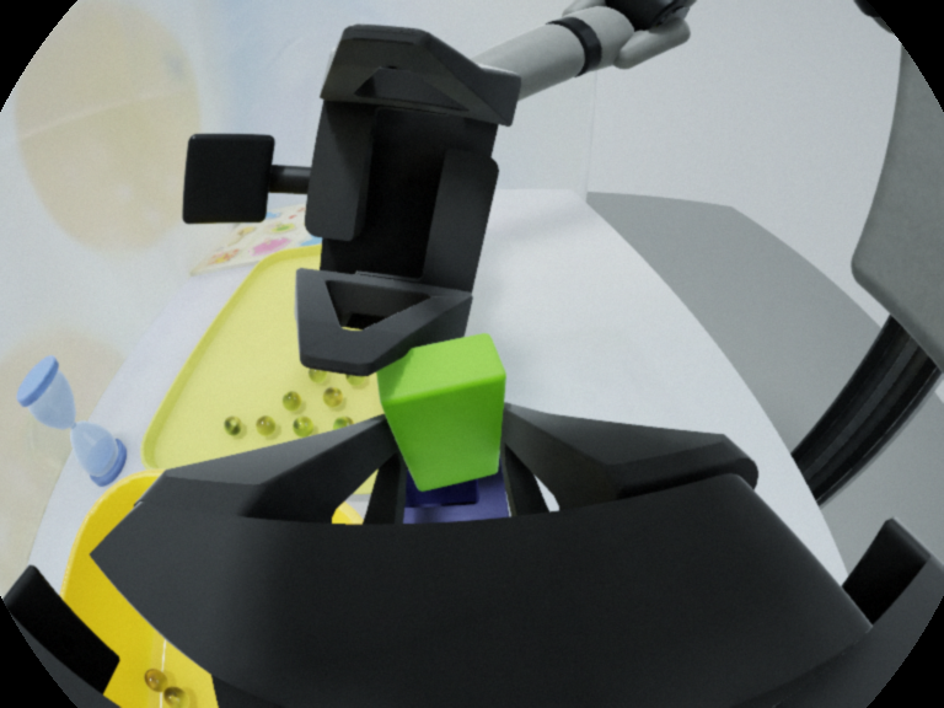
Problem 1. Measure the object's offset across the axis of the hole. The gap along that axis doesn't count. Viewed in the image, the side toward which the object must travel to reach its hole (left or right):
Left
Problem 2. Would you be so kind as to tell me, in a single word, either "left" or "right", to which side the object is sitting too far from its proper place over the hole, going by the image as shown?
right
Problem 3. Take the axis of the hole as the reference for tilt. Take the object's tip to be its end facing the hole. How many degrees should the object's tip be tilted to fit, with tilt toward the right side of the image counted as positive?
-2°
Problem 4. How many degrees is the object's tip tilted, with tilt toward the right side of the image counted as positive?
2°
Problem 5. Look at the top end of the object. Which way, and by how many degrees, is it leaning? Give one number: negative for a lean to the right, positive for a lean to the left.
+2°
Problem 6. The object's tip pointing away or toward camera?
away
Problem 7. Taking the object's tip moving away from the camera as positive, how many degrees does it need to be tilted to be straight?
-7°
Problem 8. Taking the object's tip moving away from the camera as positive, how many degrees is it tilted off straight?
7°
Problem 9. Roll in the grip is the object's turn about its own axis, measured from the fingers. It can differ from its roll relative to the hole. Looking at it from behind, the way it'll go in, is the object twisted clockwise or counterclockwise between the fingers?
counterclockwise
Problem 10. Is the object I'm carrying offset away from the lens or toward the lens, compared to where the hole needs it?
It's offset away from the lens.
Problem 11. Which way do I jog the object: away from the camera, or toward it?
toward
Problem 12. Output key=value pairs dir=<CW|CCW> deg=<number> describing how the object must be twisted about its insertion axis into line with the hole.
dir=CW deg=10
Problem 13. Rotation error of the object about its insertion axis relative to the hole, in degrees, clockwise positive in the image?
-10
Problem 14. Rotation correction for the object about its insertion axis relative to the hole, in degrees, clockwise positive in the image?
+10
